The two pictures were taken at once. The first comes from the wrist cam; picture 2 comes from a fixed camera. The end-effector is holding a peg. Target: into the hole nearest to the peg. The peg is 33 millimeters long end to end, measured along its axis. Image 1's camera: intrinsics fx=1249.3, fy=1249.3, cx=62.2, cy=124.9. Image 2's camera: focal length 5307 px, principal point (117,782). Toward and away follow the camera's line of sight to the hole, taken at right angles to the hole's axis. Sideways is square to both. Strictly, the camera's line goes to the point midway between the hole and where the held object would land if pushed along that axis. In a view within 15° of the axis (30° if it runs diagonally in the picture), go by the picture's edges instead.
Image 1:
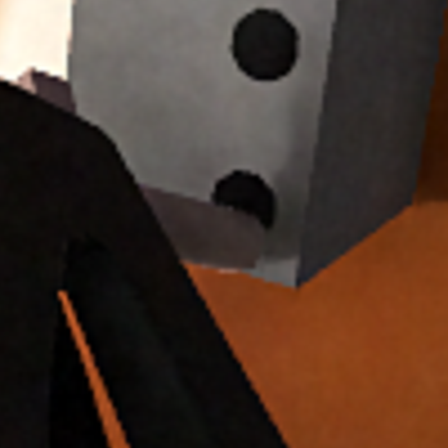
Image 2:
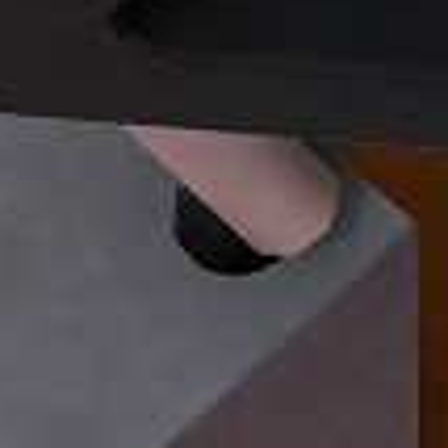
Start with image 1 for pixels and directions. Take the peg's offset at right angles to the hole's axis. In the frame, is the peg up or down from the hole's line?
It's down from the line in the frame.
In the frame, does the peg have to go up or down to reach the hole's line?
It has to go up in the frame.
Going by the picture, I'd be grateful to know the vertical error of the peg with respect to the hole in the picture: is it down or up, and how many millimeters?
Down, 3.2 mm
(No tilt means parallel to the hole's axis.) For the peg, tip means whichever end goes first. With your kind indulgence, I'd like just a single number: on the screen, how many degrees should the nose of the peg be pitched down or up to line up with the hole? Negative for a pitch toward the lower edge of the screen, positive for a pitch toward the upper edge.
+26°
